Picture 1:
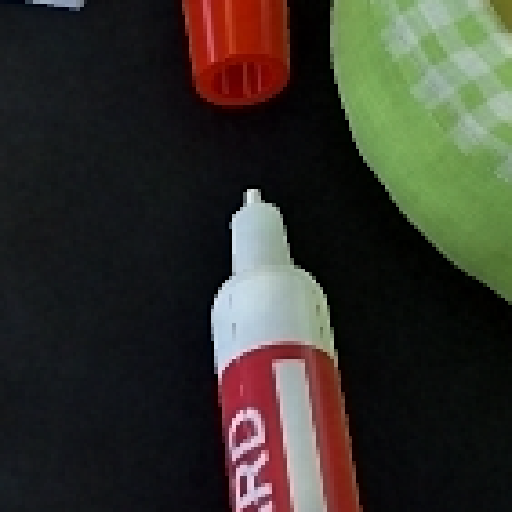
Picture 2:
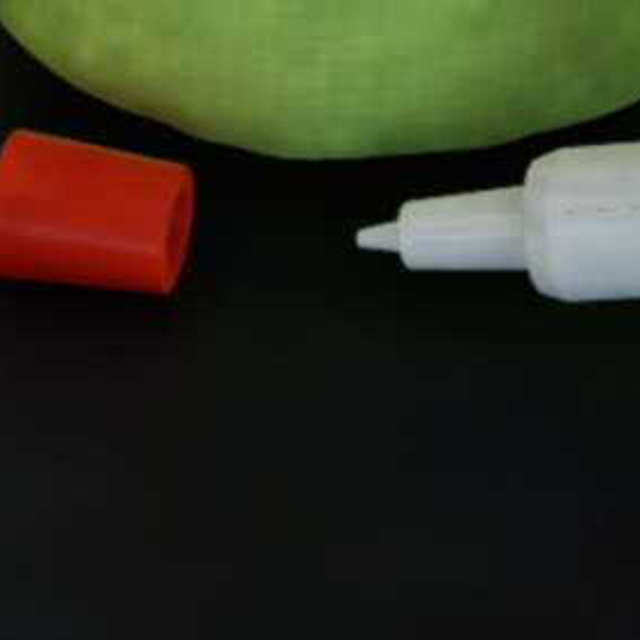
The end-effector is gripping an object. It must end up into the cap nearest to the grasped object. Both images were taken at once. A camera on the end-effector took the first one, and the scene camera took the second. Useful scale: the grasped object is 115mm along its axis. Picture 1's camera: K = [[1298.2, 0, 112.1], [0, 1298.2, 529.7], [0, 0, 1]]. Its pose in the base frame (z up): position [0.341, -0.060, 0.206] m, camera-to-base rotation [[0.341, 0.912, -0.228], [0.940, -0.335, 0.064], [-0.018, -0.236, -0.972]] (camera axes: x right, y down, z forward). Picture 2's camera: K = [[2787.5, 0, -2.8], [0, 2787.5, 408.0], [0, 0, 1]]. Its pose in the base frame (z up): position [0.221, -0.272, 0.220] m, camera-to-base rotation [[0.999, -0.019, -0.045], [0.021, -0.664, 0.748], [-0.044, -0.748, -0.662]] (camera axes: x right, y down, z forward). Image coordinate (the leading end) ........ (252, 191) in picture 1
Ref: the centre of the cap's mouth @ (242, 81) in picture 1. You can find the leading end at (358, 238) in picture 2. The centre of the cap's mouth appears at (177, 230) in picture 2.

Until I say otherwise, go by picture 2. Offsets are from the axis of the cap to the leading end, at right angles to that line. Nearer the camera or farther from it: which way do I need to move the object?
Farther from it.
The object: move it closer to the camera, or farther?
Farther
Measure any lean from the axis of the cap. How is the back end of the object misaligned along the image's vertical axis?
Tilted up
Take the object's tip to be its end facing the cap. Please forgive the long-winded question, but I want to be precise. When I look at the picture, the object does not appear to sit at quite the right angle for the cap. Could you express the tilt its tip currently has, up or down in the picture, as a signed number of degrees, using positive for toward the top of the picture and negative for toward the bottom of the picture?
-12°
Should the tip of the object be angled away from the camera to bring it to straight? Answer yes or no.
no
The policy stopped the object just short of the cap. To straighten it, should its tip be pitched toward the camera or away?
Its tip should be pitched toward the camera.
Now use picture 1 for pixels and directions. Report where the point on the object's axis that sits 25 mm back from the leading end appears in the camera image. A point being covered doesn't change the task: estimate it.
(268, 311)
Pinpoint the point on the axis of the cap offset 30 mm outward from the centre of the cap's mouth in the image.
(257, 242)
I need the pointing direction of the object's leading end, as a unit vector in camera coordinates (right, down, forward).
[-0.05, -0.87, 0.49]
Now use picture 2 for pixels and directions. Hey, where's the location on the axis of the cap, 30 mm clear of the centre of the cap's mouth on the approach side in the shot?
(417, 268)
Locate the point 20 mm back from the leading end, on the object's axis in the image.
(521, 227)
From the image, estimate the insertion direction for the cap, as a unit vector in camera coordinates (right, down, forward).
[-0.95, -0.17, 0.25]
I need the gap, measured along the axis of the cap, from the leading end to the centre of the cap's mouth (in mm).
22.7 mm
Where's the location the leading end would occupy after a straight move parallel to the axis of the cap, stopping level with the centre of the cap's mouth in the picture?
(176, 209)
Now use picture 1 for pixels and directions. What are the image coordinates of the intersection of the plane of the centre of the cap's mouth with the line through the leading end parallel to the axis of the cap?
(241, 69)
